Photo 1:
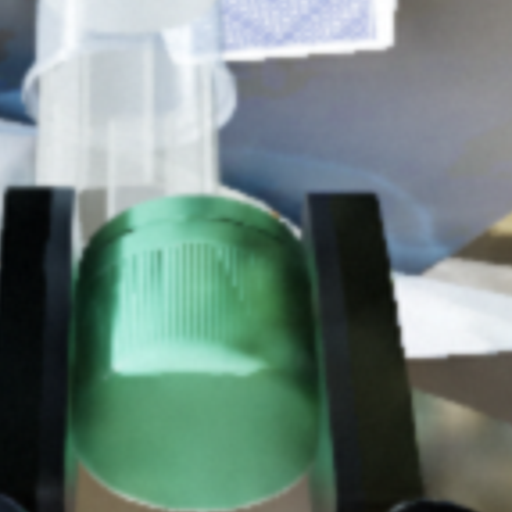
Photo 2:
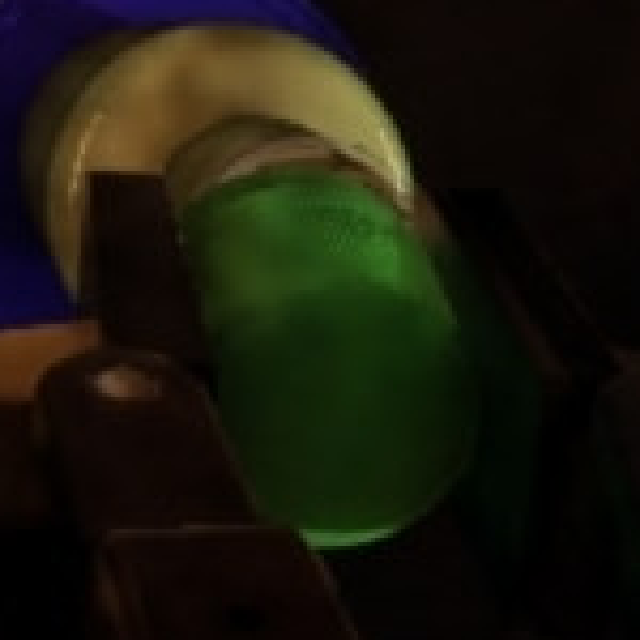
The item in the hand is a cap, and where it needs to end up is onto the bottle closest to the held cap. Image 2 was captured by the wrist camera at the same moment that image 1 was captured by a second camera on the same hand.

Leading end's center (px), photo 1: (193, 278)
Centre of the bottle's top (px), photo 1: (129, 219)
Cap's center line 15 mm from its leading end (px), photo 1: (196, 389)
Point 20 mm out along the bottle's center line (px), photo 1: (127, 397)
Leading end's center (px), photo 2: (283, 289)
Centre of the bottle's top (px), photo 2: (342, 272)
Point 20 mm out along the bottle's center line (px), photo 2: (396, 305)
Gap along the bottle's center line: 7.2 mm
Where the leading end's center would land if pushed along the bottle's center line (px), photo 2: (269, 278)
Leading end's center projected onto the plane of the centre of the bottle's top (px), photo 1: (192, 216)

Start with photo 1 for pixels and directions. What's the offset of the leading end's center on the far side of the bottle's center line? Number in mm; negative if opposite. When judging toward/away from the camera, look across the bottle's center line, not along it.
-0.8

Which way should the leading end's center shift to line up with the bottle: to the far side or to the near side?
Far side

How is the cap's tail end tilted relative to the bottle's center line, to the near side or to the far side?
Near side

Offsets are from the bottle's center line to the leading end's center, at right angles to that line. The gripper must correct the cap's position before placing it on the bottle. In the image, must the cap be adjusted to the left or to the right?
To the left
